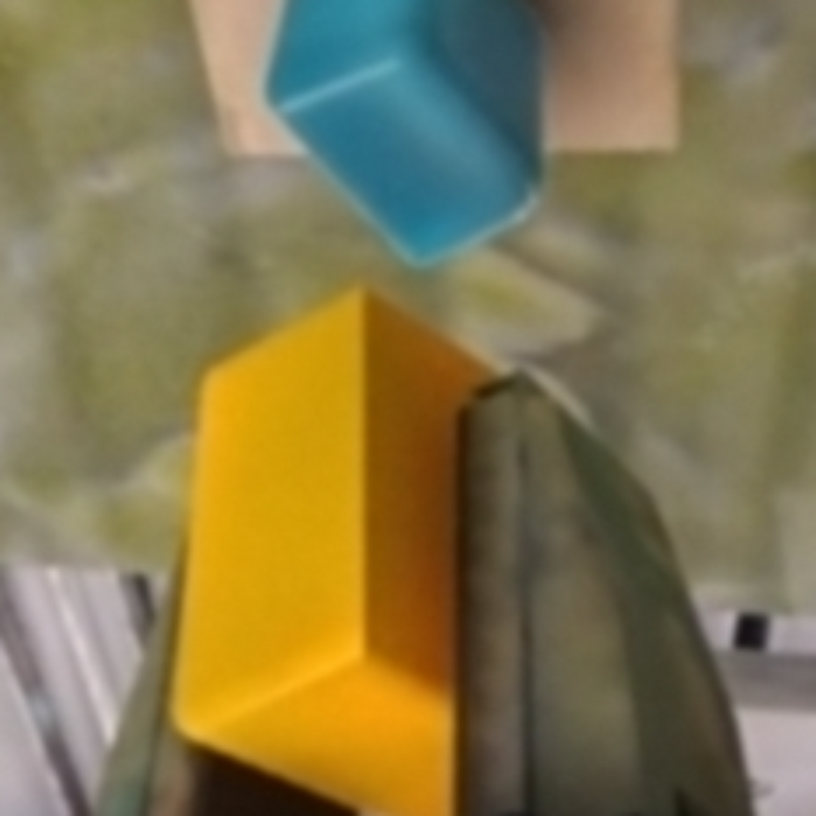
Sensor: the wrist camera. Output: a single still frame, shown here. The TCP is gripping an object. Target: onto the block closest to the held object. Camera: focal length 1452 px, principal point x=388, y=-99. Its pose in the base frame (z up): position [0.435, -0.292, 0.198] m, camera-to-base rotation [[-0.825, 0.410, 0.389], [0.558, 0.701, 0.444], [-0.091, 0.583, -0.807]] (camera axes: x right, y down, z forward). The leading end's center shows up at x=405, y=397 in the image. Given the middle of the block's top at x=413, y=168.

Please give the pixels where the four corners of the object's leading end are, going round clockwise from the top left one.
x=201, y=364, x=360, y=270, x=599, y=428, x=444, y=503

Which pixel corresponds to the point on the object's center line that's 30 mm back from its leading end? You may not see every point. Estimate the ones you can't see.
x=416, y=751

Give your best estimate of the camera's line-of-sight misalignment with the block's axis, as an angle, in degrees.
46°

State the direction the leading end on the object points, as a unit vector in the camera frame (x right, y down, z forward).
[-0.02, -0.62, 0.78]

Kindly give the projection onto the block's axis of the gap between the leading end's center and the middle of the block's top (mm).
28 mm

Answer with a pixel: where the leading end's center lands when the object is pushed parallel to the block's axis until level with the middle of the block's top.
x=426, y=175

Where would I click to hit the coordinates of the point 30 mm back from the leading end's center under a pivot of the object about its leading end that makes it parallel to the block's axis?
x=373, y=741

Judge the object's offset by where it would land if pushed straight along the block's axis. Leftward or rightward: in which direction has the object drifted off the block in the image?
Rightward

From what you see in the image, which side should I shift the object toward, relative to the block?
The left

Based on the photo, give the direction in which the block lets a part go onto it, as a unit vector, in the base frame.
[0.00, 0.00, -1.00]

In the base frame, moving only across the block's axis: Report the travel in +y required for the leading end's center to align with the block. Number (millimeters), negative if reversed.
-2

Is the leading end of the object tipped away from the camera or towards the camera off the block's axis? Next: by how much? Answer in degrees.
towards, 2°

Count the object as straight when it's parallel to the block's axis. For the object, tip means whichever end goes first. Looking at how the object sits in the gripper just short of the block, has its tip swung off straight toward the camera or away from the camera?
Its tip has swung 2° toward the camera.

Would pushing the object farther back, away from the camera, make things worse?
Yes

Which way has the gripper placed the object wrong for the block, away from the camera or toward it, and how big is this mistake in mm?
Away from the camera, 1 mm.

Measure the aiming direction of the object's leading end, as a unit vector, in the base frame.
[0.06, -0.10, -0.99]

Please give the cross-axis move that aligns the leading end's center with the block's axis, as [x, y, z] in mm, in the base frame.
[0.6, -1.6, 0.0]

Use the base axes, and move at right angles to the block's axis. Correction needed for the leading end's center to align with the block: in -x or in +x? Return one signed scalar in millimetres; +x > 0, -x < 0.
+1

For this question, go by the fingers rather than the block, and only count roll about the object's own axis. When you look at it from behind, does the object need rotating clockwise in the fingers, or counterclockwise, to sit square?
clockwise

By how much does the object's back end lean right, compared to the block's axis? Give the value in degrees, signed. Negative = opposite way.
+6

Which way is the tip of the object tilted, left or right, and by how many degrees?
Left, 6 degrees
